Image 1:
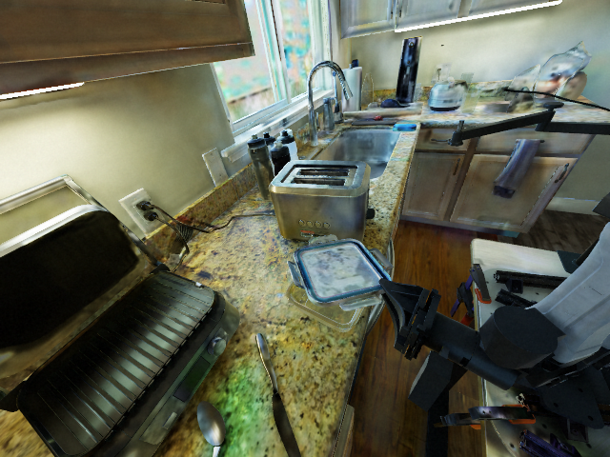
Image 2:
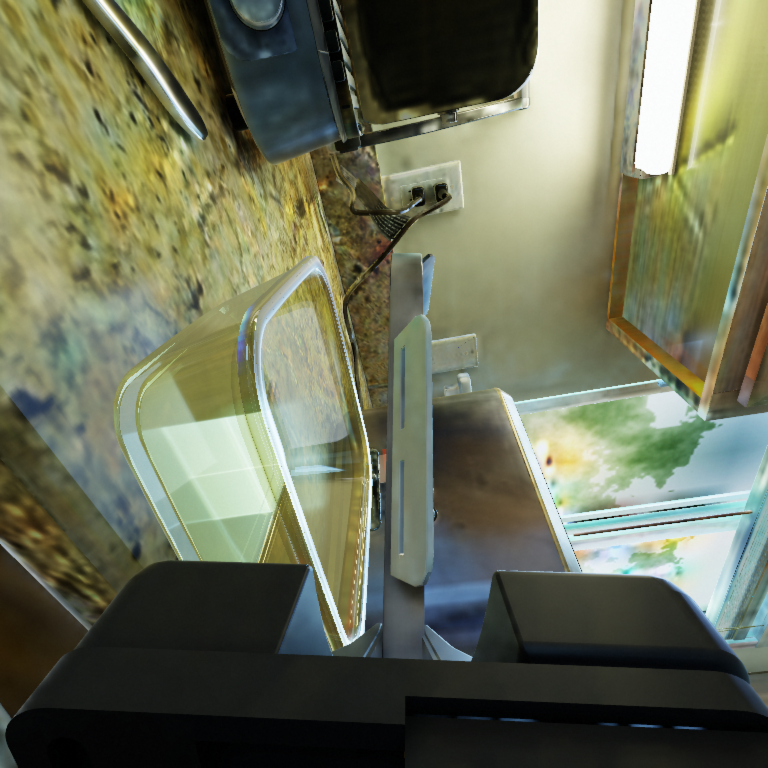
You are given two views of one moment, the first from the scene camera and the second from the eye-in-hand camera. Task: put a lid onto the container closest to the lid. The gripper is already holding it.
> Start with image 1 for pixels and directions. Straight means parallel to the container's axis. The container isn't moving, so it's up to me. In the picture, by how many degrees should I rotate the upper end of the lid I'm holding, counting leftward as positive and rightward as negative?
6.8°
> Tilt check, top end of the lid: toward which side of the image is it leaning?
Right
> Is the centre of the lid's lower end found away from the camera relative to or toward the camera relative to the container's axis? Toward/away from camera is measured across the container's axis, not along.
Away
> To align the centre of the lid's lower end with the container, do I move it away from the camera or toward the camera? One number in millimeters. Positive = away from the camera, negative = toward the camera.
-19.1
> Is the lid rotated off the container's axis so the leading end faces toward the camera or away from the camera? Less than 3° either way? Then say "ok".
Toward
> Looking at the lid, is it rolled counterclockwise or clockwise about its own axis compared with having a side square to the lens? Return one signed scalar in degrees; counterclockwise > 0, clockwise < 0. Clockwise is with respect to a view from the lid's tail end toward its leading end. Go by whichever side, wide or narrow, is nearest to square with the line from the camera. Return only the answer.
26.9
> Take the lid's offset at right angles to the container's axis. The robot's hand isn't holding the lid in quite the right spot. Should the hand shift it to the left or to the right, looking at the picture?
It should shift it to the left.
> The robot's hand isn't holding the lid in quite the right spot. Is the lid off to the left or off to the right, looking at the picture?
It's off to the right.
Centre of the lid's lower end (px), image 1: [338, 269]
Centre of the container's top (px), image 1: [331, 283]
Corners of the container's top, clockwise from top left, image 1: [316, 248], [380, 269], [352, 333], [280, 297]
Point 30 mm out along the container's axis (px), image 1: [330, 274]
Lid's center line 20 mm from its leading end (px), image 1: [339, 262]
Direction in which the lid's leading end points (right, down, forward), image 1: [0.01, 0.84, 0.54]
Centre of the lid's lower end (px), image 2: [392, 470]
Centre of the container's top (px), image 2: [338, 430]
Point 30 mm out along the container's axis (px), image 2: [395, 421]
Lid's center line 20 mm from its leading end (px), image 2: [431, 471]
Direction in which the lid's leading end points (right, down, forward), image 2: [-1.00, -0.01, 0.05]
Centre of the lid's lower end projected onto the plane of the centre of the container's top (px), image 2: [348, 477]
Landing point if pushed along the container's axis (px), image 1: [339, 275]
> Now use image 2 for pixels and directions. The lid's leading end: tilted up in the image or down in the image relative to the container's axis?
Up
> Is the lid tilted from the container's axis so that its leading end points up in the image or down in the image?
Up
